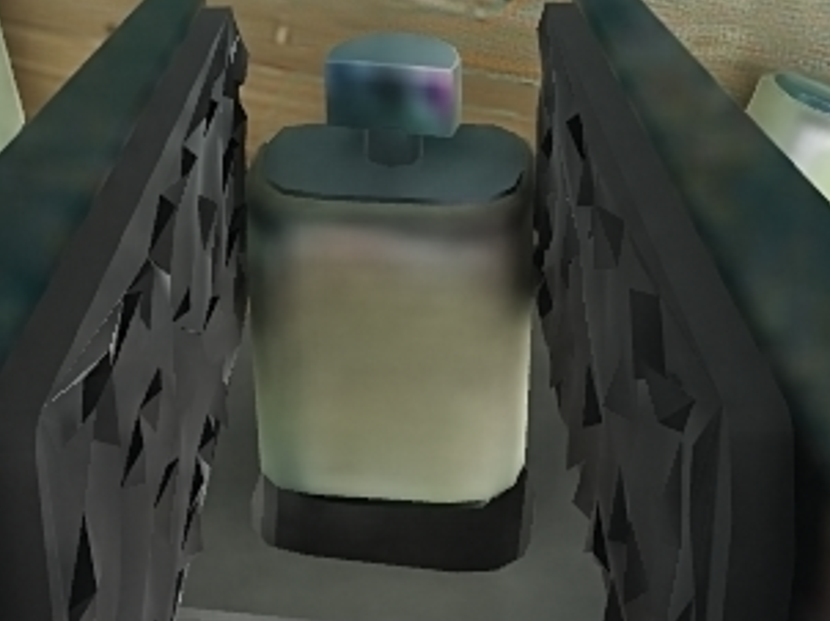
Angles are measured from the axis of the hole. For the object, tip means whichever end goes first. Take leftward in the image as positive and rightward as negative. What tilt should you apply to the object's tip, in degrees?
4°

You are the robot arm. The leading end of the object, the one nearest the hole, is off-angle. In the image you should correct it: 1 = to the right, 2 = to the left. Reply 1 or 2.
2

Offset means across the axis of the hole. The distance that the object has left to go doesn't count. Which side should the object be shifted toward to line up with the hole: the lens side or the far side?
the lens side

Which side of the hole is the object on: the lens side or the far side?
the far side

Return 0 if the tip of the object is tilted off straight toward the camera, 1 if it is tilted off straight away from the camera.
1

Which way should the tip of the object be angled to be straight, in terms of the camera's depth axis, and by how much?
Toward the camera, 6°
